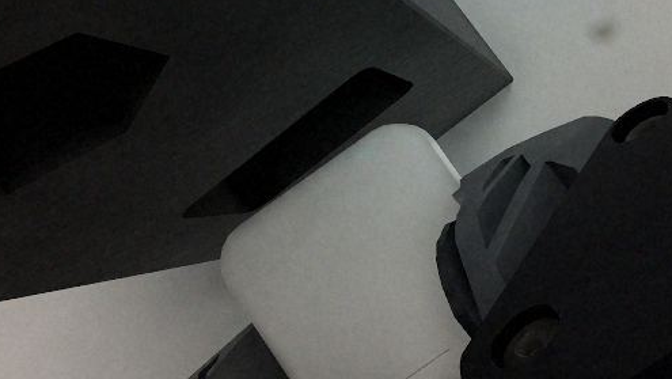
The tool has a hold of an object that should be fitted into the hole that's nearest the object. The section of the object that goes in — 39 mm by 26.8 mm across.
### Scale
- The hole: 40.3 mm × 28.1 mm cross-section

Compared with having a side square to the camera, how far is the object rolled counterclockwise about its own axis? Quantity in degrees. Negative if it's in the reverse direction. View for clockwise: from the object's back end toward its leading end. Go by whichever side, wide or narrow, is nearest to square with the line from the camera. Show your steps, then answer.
Across its leading end, its midline runs from (235, 232) to (398, 116)
Square to the camera, that would run from (231, 233) to (398, 118)
So it's rolled about 10° counterclockwise
Answer: 10
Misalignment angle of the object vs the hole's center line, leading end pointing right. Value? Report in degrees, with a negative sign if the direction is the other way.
-1
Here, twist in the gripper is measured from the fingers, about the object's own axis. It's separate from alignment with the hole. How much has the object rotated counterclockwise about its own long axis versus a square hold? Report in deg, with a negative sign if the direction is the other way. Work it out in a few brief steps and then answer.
Across its leading end, its midline runs from (235, 232) to (398, 116)
Square in the fingers, that would run from (239, 230) to (396, 117)
So it's rolled about 7° clockwise
Answer: -7
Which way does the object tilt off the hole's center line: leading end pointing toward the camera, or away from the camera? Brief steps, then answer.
If it were straight, the object would be seen about 77° from end-on
It's seen about 87° from end-on
Its back end leans 87 - 77 = 10° away from the camera, so its leading end points toward the camera
Answer: toward
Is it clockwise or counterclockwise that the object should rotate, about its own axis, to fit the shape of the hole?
counterclockwise
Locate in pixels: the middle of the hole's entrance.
(304, 147)
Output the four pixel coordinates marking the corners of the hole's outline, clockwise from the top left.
(173, 219), (367, 64), (417, 84), (255, 212)
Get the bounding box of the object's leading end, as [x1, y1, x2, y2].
[211, 115, 403, 243]
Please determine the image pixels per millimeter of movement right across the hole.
5.9
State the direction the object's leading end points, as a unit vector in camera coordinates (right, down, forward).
[-0.57, -0.81, 0.09]
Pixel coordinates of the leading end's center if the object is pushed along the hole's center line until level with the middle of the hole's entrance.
(300, 150)
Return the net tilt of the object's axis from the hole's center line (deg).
10 deg
